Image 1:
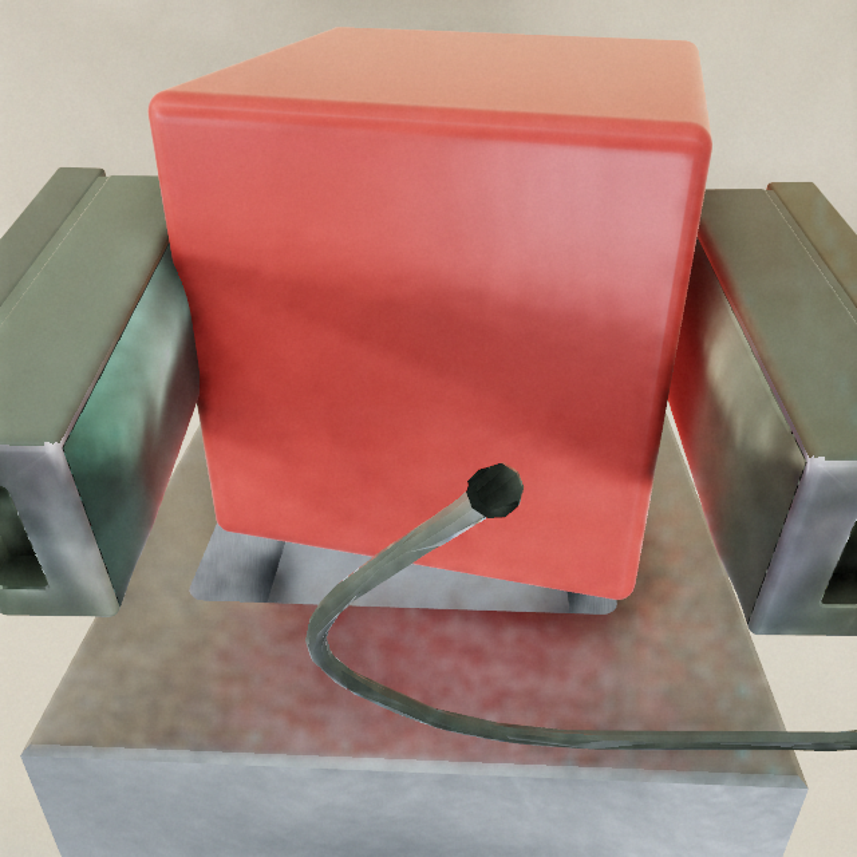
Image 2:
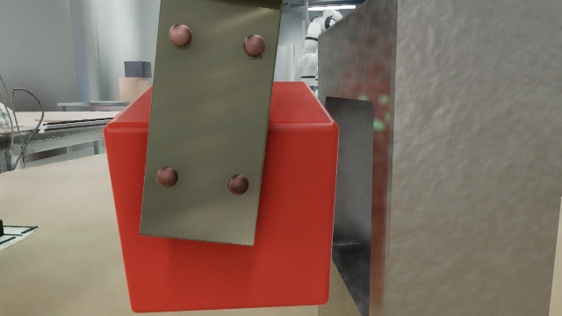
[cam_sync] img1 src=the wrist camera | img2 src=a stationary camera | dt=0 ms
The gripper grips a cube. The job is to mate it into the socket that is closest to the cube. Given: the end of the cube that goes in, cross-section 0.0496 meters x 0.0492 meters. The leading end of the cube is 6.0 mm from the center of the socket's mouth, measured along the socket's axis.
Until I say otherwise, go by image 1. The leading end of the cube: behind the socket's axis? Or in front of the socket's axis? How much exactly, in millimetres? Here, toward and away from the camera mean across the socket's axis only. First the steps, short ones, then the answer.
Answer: Image 1: leading end at [457, 454], socket at [413, 480]
Image 2: leading end at [317, 180], socket at [343, 191]
Let g be the gap along the axis, d the offset away from image 1's camera, and s the offset to the right in image 1
s ≈ 6.2 mm
In image 1 it looks 3.5 mm out along the axis: 0.81 g + 0.58 d - 0.02 s = 3.5
In image 2 it looks -3.5 mm across the axis (down is positive): 0.98 d - 0.22 s = -3.5
Solving: g = 6.0 mm, d = -2.2 mm
Answer: 2.2 mm in front
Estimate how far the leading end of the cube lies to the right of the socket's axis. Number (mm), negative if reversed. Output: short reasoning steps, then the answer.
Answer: Leading end at [457, 454], socket at [413, 480]
Gap along the axis ≈ 6.0 mm
Pushed straight in, it lands at [457, 489]
Its miss has a component of 43.8 px to the right
Scale that way ≈ 7.01 px/mm
Offset = 43.8 / 7.01 = 6.2 mm
Answer: 6.2
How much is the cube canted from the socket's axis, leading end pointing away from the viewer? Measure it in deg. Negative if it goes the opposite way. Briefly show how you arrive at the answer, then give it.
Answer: If it were straight, the cube would be seen about 56° from end-on
It's seen about 56° from end-on
Its rear end leans 56 - 56 = 0°
Answer: 0
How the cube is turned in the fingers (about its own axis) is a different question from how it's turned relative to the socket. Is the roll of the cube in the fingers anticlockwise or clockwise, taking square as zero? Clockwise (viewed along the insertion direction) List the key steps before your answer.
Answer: Across its leading end, its midline runs from [291, 430] to [640, 480]
Square in the fingers, that would run from [280, 452] to [636, 456]
So it's rolled about 13° clockwise
Answer: Clockwise
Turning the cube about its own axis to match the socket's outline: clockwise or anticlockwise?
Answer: Anticlockwise
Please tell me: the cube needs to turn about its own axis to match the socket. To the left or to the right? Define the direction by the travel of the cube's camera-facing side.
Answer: Right
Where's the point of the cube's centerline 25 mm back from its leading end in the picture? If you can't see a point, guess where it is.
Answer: [461, 283]
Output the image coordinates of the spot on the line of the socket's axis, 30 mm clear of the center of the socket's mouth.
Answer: [410, 283]
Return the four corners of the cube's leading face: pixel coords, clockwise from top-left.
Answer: [347, 354], [645, 390], [631, 609], [212, 537]
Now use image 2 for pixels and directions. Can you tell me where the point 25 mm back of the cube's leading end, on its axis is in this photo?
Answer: [231, 183]
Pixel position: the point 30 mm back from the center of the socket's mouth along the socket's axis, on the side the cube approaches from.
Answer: [234, 195]
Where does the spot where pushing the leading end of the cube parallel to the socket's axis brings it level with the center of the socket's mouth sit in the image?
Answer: [337, 179]
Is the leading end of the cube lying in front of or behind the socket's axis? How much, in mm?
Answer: 5.7 mm behind
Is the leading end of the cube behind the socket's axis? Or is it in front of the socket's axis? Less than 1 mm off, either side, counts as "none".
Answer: Behind
